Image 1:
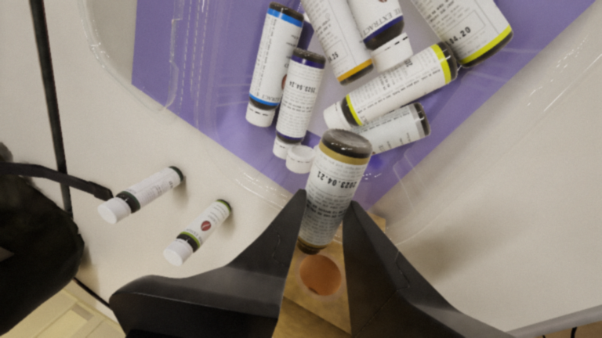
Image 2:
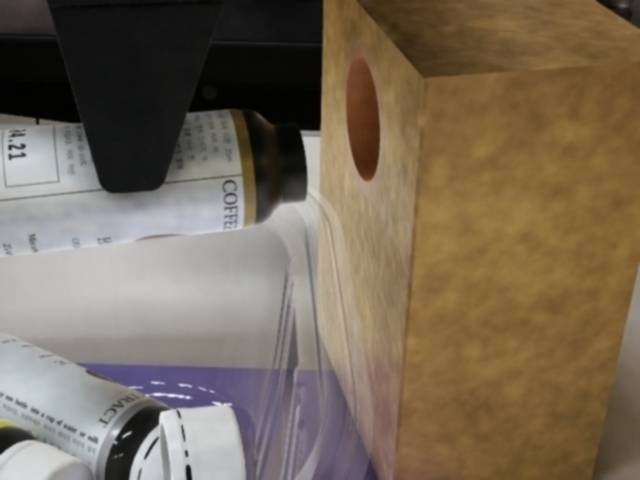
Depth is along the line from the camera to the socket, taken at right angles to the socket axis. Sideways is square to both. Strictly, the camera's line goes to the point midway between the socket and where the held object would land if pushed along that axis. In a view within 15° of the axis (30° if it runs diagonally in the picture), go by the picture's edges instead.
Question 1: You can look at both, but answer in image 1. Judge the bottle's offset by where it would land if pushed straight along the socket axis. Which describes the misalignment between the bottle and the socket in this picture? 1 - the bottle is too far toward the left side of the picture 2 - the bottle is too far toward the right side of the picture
1

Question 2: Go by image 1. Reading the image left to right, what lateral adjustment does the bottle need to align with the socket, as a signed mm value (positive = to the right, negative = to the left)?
+13.1 mm

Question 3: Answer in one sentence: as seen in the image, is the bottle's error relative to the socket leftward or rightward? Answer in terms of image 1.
Its error is leftward.

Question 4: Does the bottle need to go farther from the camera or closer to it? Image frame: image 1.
Closer to the camera, by 2.4 mm.

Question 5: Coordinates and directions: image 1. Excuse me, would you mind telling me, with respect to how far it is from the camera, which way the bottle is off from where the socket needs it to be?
Too far from the camera
